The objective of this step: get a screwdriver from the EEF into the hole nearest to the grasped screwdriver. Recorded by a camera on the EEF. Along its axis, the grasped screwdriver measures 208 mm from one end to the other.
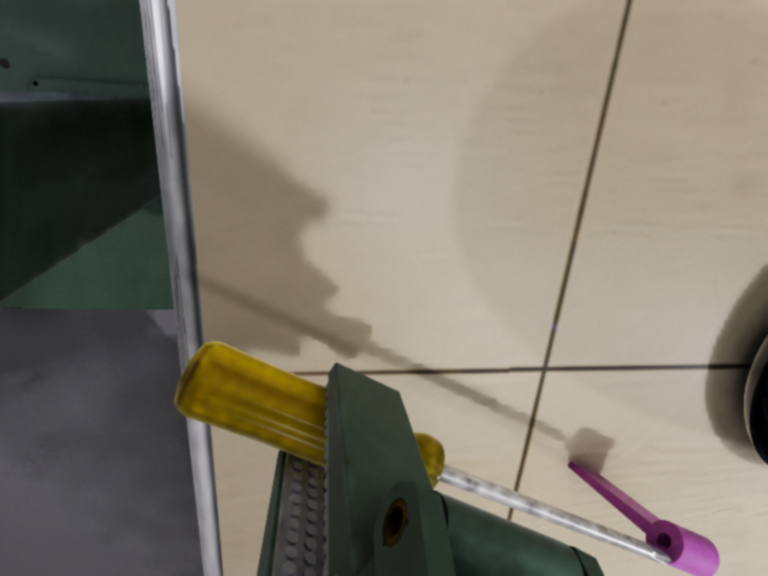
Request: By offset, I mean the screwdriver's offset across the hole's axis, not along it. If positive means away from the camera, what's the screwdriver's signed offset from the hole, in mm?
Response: -5 mm
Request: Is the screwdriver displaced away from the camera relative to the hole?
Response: No
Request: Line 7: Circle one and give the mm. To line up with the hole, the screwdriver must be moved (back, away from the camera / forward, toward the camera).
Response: Back, away from the camera, 5 mm
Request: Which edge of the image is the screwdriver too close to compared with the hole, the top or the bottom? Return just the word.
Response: bottom
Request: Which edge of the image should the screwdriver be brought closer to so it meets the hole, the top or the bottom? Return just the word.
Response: top
